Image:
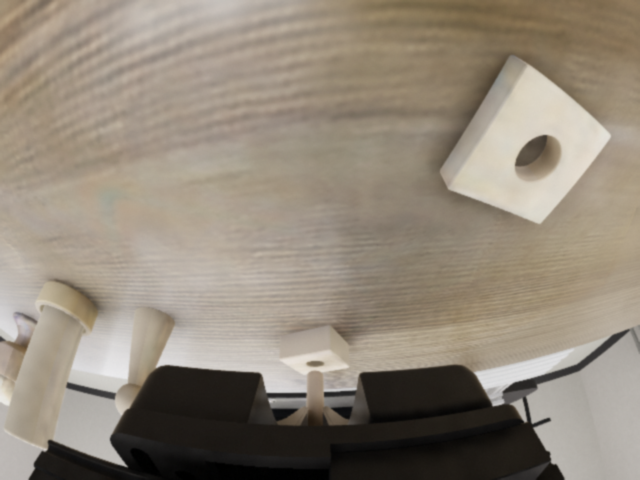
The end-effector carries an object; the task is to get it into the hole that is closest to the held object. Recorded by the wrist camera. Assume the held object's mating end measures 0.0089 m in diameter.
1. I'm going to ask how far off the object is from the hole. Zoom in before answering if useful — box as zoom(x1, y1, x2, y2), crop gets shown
zoom(280, 340, 380, 440)
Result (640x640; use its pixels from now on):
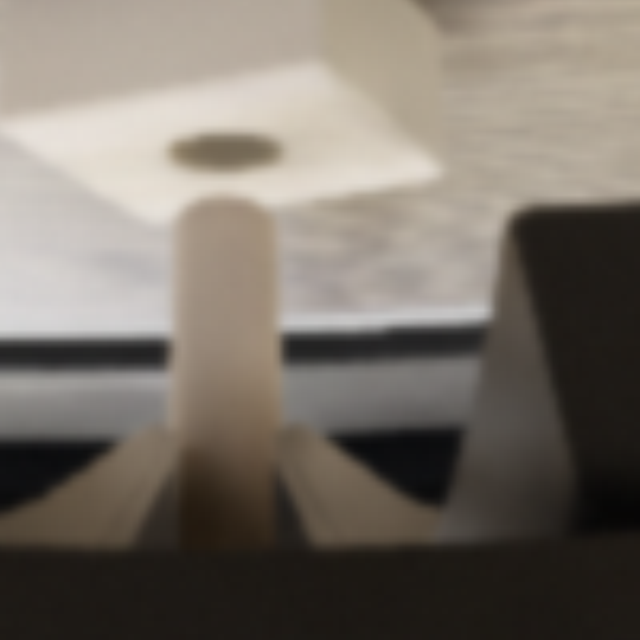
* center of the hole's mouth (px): [226, 156]
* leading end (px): [225, 223]
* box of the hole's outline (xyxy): [168, 136, 283, 174]
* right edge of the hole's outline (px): [283, 155]
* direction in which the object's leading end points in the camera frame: [0.00, -0.46, 0.89]
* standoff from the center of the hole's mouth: 6.1 mm
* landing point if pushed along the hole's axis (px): [225, 157]

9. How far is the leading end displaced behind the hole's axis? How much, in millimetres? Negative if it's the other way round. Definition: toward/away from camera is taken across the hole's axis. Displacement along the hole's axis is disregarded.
0.4

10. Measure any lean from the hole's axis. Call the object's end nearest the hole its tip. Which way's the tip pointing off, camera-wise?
Away from the camera.

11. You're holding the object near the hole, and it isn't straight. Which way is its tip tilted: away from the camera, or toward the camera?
away

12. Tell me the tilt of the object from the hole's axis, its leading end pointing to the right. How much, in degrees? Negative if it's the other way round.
0
